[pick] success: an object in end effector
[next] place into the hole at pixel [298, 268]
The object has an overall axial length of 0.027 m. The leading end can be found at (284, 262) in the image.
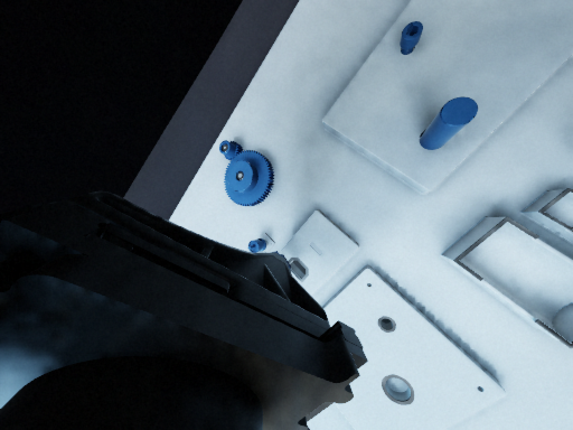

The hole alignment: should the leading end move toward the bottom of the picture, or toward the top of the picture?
Down
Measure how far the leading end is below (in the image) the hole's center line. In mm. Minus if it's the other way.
-7
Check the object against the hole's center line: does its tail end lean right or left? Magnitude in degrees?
Unclear from this view: probably between 32° left and 5° right. I'd look again from closer, or from another side.
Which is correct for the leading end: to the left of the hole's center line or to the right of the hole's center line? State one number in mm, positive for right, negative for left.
-9
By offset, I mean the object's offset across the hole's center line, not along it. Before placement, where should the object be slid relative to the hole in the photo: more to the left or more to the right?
It should be slid more to the right.
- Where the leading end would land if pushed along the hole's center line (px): (289, 259)
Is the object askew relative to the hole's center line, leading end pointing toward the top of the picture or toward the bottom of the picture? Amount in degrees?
Hard to tell from this view: somewhere between 19° up and 18° down. I'd look again from closer, or from another side.
